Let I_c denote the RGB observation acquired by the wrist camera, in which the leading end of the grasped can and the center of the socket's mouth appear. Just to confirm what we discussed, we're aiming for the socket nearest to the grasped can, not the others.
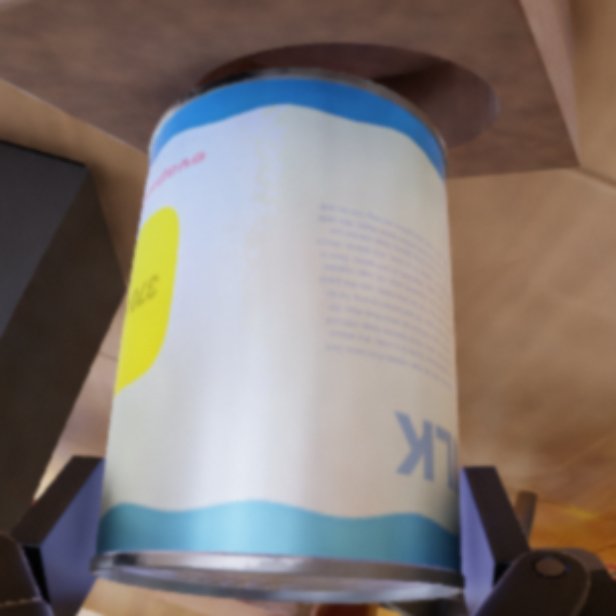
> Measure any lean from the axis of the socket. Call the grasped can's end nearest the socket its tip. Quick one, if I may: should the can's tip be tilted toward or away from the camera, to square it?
Toward

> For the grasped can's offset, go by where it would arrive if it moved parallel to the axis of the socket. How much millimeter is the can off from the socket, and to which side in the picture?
11.1 mm to the left

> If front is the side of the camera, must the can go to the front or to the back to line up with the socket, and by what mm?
To the front, 5.4 mm.

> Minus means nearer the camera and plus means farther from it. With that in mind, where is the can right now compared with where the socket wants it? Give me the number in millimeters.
+5.4 mm

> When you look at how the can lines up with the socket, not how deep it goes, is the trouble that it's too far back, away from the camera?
Yes
